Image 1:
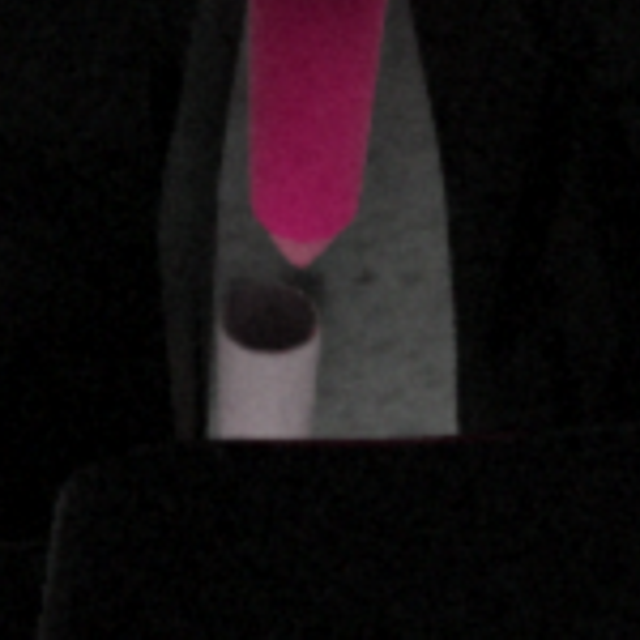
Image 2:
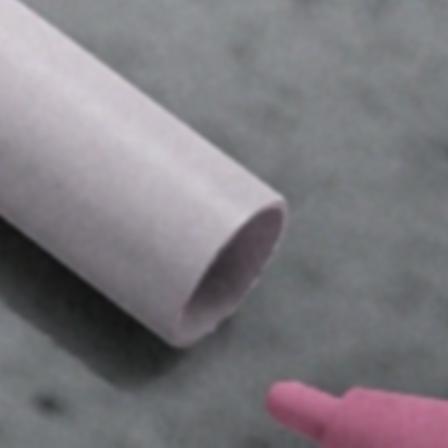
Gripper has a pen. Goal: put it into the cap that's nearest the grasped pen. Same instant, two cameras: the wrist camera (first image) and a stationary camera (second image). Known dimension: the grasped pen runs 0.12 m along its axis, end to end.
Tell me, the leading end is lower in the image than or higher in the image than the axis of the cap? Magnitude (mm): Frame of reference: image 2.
6 mm lower

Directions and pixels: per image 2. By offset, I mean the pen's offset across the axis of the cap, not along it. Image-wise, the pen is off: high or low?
Low

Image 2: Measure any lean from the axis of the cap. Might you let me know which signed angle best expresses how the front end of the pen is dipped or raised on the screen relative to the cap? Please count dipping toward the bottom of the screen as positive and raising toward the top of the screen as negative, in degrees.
+13°

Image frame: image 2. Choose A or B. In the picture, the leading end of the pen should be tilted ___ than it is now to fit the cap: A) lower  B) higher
B

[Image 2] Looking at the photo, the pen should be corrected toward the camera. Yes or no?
No

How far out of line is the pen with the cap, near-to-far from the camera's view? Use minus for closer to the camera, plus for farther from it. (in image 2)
-1 mm

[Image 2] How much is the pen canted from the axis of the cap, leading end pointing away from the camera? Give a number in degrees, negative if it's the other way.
7
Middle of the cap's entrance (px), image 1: (269, 318)
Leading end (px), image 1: (300, 259)
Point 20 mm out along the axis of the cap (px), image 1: (273, 241)
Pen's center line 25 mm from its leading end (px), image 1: (305, 189)
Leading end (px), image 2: (272, 396)
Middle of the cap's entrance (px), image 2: (231, 274)
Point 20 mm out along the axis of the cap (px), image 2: (410, 408)
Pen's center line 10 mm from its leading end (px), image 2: (372, 439)
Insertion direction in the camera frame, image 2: [-0.76, -0.55, 0.35]
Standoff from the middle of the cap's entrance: 10 mm
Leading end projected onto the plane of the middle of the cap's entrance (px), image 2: (184, 329)
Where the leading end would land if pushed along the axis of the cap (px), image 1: (297, 296)

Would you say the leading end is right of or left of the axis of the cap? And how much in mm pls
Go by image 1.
4 mm right
